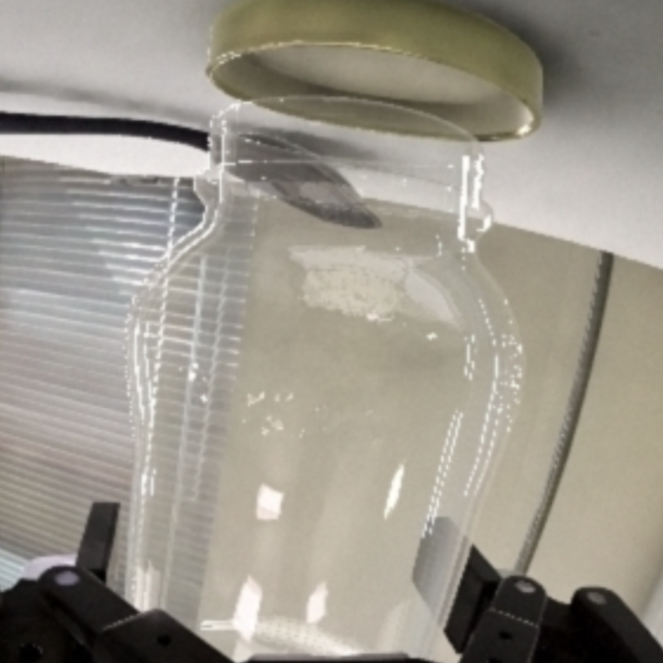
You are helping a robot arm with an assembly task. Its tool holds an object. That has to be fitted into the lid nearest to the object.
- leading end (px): [347, 134]
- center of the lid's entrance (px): [373, 100]
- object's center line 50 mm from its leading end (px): [327, 361]
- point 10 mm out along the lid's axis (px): [369, 147]
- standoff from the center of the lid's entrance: 5.9 mm
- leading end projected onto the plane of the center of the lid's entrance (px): [350, 108]
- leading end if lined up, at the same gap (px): [371, 127]
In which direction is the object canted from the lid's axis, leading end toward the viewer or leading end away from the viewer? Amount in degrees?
away, 3°
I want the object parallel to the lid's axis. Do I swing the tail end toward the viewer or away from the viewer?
away
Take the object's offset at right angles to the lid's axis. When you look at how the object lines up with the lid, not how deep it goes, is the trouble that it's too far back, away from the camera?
Yes
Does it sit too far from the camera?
Yes.
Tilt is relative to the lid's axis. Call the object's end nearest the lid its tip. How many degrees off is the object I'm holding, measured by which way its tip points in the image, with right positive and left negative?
-2°
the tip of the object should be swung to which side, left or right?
right
